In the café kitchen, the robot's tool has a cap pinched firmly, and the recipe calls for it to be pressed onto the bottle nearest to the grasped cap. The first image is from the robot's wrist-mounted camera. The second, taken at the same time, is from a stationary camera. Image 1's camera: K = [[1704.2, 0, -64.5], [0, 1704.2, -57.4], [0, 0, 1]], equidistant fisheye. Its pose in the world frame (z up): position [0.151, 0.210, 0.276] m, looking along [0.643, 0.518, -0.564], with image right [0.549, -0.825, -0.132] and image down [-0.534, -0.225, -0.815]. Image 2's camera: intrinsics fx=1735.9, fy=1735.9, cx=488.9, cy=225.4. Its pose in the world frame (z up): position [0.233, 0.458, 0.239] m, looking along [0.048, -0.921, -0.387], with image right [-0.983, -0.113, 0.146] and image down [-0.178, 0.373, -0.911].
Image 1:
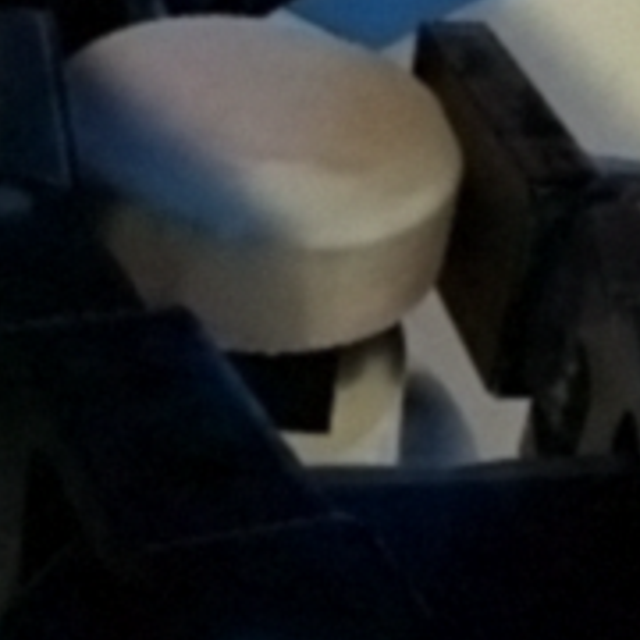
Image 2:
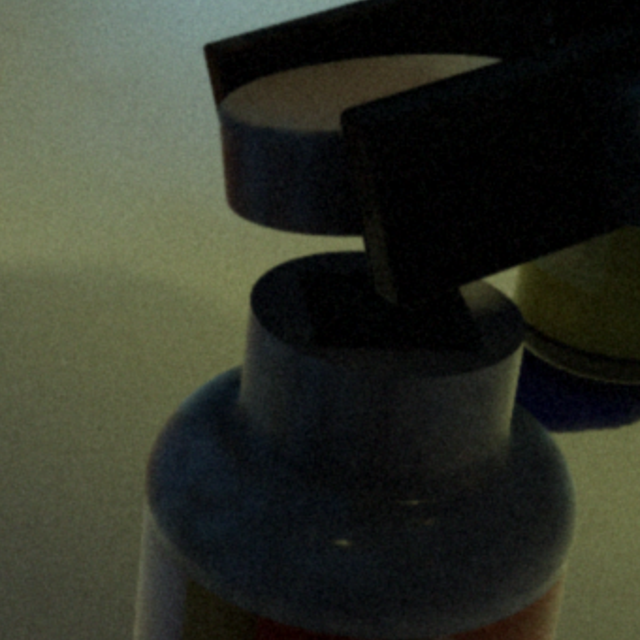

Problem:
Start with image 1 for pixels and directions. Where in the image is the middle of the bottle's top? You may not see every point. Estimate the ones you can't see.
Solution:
[237, 347]
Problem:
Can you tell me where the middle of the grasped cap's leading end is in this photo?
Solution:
[239, 222]
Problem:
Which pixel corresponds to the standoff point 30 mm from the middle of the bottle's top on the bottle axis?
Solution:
[232, 129]
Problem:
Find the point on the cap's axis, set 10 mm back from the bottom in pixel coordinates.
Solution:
[254, 136]
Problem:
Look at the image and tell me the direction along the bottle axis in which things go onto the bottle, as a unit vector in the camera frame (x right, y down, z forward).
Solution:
[0.13, 0.81, 0.56]
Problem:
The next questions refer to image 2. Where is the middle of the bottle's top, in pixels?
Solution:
[389, 309]
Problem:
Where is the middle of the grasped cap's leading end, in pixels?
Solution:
[392, 187]
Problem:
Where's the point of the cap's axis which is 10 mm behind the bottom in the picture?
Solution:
[385, 107]
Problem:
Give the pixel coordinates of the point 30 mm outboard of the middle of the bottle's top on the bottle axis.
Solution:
[420, 84]
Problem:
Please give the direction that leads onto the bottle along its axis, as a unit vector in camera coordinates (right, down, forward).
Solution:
[-0.15, 0.91, 0.39]
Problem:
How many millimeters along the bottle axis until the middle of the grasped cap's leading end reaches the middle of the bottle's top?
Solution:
16.5 mm
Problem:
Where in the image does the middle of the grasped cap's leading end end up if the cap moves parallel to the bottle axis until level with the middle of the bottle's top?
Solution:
[375, 308]
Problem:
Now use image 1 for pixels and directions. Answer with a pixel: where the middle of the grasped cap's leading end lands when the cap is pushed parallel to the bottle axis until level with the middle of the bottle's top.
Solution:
[241, 336]
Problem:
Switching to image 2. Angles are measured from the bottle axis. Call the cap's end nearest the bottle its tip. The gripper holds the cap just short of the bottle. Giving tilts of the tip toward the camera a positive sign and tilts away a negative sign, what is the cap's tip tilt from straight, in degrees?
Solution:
+5°
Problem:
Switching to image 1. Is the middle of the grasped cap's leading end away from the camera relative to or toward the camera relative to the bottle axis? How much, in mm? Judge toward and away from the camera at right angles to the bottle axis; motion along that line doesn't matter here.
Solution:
Away, 1.6 mm
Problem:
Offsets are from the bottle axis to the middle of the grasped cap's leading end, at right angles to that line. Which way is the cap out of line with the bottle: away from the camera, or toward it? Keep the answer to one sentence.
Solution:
It is out of line away from the camera.
